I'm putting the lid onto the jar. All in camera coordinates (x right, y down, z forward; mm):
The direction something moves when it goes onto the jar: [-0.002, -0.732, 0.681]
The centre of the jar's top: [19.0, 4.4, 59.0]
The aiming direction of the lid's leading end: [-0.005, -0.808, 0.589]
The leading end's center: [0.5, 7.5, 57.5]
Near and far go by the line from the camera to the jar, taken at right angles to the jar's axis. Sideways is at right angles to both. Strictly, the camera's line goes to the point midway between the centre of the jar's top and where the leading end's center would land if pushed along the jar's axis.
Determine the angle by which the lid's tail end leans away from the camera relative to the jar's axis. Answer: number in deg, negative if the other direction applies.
7

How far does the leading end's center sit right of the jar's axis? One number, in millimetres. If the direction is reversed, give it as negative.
-18.4

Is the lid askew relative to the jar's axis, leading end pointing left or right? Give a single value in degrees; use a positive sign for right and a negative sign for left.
1
